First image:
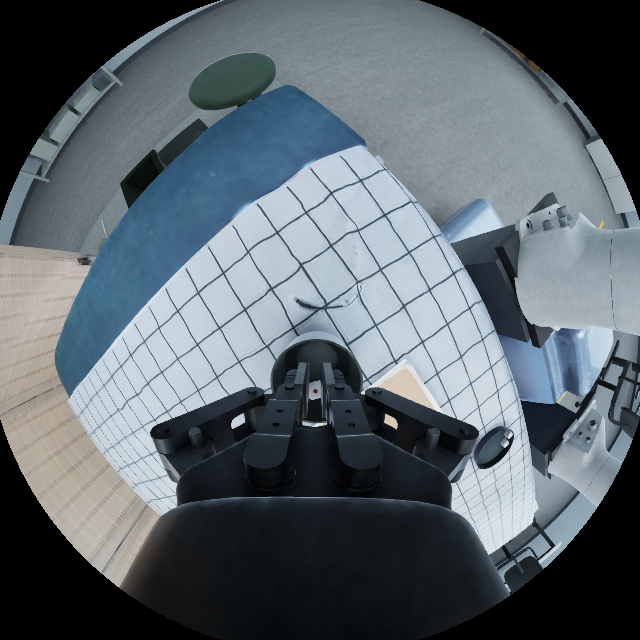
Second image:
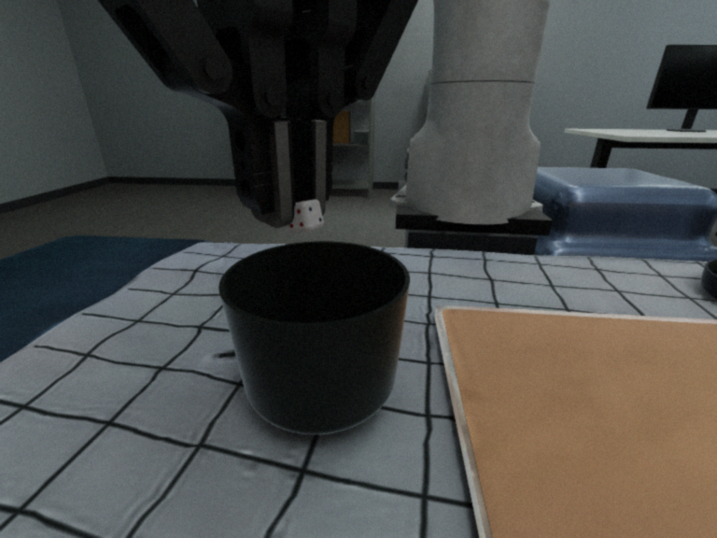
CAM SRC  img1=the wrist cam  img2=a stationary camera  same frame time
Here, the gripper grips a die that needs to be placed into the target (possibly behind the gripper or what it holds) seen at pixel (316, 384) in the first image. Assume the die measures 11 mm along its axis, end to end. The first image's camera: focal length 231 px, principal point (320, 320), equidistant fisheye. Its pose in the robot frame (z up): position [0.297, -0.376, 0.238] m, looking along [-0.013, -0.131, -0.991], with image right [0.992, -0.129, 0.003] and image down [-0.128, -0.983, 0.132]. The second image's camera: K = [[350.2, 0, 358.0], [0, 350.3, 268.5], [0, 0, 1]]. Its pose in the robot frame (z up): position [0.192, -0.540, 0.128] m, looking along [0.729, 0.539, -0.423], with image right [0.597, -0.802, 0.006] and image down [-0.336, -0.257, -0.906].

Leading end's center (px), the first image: (315, 388)
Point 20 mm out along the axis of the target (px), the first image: (316, 395)
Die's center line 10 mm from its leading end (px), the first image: (315, 391)
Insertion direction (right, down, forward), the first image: [0.00, -0.13, 0.99]
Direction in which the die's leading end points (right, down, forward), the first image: [-0.01, 0.13, 0.99]
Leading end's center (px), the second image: (307, 230)
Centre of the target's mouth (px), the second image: (316, 273)
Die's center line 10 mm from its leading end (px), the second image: (301, 205)
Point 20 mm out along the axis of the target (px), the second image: (314, 226)
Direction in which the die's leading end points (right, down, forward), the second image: [0.18, 0.96, 0.24]
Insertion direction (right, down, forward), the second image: [-0.01, 0.91, 0.42]
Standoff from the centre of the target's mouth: 18 mm
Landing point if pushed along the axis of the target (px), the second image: (309, 270)
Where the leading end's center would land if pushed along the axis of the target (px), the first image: (316, 379)
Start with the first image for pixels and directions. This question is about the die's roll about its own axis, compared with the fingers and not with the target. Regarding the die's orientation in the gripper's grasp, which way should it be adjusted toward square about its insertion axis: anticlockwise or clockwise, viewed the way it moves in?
Clockwise
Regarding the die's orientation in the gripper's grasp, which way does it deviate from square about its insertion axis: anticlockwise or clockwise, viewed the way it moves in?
Anticlockwise
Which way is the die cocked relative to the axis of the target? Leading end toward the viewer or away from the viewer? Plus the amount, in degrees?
15 degrees away
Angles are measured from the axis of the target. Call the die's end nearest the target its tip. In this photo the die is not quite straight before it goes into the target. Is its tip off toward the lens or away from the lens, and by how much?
Away from the lens, 15°
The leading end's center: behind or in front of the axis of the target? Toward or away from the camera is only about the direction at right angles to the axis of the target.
In front
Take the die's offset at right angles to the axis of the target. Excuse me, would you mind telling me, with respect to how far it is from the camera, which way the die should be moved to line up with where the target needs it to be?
Farther from the camera
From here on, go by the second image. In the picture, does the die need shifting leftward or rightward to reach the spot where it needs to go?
It needs shifting rightward.
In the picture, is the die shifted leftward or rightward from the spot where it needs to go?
It's shifted leftward.
